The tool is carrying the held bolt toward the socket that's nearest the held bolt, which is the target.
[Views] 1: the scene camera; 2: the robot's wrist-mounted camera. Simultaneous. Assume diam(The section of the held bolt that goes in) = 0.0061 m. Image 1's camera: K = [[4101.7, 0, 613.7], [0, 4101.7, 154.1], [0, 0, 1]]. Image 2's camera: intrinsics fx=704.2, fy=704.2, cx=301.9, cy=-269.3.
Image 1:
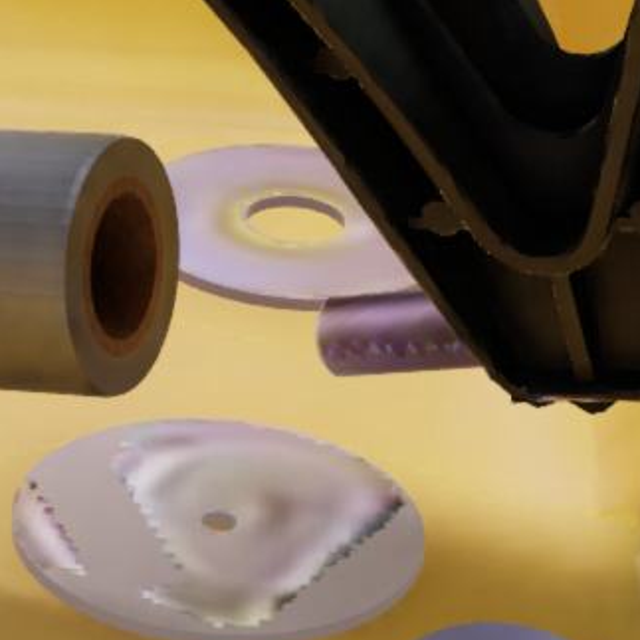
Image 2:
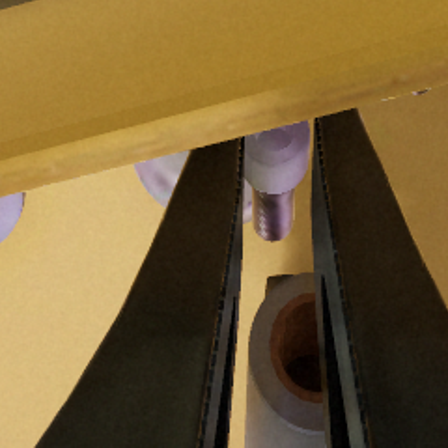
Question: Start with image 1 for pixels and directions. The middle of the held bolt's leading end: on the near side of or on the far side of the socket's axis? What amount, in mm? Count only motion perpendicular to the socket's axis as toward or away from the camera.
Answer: 10.6 mm to the far side
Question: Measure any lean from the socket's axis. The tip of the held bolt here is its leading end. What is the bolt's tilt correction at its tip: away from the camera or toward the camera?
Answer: The tip needs 3° toward the camera.
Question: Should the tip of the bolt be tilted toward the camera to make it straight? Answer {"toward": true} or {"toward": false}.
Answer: {"toward": true}
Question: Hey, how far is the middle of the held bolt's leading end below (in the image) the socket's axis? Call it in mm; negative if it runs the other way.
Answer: +4.3
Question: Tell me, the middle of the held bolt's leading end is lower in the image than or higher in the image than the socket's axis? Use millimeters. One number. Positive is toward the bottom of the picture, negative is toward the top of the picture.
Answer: +4.3
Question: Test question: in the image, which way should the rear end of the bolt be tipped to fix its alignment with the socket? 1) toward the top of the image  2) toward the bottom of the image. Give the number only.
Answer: 2
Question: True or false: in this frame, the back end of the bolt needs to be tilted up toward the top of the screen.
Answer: False
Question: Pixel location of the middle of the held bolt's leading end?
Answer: (329, 336)
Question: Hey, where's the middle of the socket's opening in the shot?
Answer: (123, 266)
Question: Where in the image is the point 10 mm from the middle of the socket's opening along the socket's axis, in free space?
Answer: (247, 273)
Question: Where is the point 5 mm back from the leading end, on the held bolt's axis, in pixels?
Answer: (390, 332)
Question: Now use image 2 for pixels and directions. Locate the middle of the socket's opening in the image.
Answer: (316, 344)
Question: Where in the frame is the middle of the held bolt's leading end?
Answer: (273, 220)
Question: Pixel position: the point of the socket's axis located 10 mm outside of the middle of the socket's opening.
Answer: (320, 300)
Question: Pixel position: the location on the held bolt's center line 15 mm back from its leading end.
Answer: (273, 163)
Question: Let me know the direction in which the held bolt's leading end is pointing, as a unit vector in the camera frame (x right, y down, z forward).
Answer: [-0.03, 0.87, 0.49]
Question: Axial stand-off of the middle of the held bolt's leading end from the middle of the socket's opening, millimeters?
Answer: 12.3 mm
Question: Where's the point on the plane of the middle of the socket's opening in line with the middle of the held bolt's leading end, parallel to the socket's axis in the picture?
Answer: (270, 273)
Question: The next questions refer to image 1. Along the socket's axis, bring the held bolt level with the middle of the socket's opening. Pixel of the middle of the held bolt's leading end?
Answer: (181, 326)
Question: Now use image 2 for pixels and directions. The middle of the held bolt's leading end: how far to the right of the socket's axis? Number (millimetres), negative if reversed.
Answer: -7.6
